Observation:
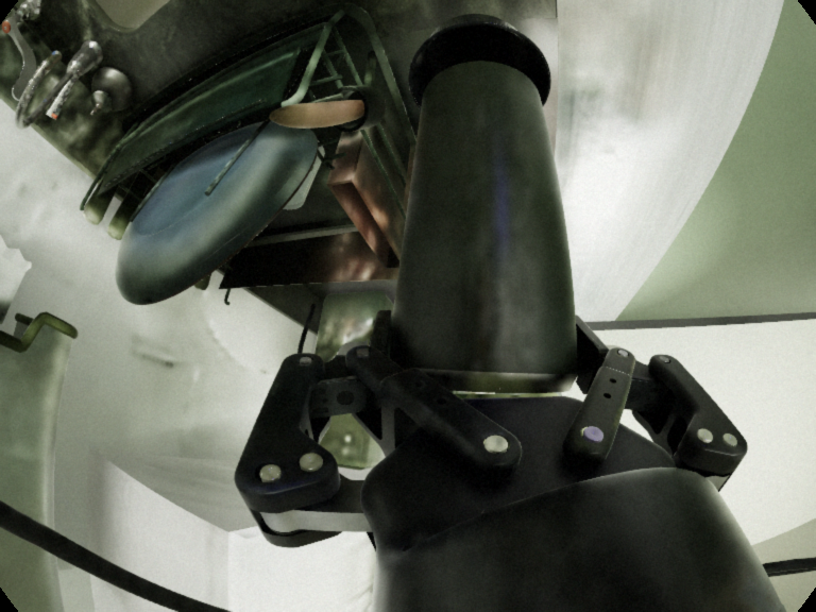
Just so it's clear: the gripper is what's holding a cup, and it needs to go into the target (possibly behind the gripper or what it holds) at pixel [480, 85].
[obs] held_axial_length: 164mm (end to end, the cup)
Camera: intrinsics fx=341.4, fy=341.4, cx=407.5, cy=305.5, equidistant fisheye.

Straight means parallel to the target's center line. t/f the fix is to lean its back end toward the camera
true
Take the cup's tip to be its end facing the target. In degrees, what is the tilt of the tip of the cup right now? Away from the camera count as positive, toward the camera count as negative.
-10.6°
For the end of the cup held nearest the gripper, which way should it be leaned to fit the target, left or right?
right
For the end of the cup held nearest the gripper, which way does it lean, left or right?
left
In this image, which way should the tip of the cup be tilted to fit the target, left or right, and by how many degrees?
Left, 1.5 degrees
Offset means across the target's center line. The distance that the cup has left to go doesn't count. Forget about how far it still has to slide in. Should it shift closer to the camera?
Yes
